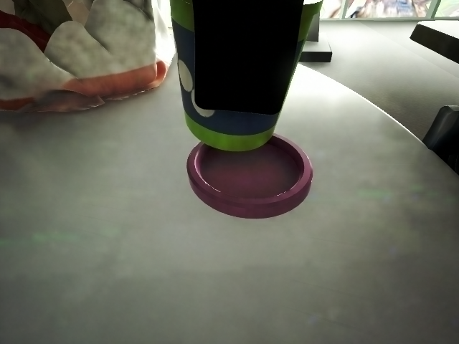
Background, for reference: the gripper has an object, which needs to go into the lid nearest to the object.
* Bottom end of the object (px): [229, 122]
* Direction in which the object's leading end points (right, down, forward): [-0.10, 0.70, 0.71]
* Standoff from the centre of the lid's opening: 10 mm
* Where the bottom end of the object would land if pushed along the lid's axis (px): [230, 142]
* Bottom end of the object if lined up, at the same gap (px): [249, 138]
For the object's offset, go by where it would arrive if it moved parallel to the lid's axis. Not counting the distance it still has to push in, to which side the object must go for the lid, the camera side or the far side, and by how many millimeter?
To the camera side, 12 mm.
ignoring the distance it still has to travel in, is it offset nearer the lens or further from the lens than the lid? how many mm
further from the lens, 12 mm
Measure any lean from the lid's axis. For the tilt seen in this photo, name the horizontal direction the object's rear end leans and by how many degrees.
Right, 7°
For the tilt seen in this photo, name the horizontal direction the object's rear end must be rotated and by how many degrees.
Left, 7°
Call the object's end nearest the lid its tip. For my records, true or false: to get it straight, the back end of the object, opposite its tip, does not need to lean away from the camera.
False
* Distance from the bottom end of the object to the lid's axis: 15 mm
